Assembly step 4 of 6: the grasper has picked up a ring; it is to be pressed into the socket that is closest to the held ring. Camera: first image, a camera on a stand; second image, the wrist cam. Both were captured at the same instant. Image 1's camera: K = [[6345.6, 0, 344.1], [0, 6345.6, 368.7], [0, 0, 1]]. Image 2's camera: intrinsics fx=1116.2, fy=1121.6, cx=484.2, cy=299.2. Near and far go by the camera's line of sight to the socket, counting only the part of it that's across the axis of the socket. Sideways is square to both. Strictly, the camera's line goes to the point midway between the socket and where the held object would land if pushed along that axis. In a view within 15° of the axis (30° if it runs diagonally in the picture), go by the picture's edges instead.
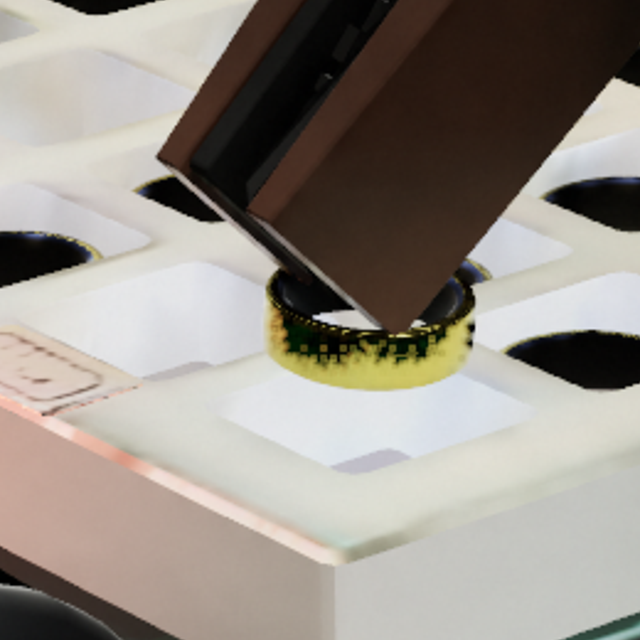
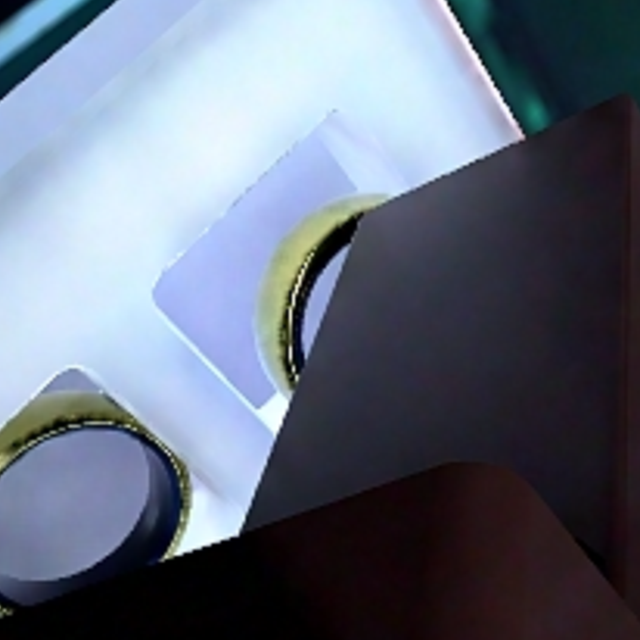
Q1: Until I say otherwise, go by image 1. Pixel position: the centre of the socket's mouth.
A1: x=371, y=409

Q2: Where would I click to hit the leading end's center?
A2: x=367, y=349

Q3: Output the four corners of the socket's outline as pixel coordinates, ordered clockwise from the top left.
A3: x=199, y=404, x=388, y=344, x=544, y=413, x=352, y=476

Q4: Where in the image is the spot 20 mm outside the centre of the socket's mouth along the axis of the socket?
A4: x=368, y=240

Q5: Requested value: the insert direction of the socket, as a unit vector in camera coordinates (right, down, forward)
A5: [0.02, 0.93, 0.37]

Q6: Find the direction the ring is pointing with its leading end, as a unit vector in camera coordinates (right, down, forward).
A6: [-0.05, 0.91, 0.42]

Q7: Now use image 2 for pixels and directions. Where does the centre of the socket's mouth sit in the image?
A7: x=324, y=287

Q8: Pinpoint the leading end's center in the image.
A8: x=362, y=307

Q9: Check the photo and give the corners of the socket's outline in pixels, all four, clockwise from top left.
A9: x=142, y=294, x=344, y=99, x=472, y=282, x=305, y=461

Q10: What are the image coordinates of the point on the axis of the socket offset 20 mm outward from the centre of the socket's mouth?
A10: x=434, y=345

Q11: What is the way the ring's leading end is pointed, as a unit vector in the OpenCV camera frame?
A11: [-0.55, -0.23, 0.81]

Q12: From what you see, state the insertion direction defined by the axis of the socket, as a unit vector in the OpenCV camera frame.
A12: [-0.60, -0.27, 0.75]

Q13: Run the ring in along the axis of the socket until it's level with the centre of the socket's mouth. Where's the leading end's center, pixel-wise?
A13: x=327, y=288

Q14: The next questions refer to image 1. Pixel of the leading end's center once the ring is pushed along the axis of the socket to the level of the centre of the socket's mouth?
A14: x=368, y=408

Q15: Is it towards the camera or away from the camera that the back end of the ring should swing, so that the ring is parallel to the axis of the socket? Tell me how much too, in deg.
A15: 3° away

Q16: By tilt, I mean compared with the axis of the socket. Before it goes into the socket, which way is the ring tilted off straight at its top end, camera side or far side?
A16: Camera side

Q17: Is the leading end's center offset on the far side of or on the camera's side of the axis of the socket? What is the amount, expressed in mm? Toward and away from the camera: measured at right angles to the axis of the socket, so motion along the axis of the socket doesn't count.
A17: 0.1 mm to the far side

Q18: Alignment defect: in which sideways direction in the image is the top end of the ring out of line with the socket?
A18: Right

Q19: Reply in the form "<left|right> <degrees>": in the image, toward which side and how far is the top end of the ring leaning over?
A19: right 4
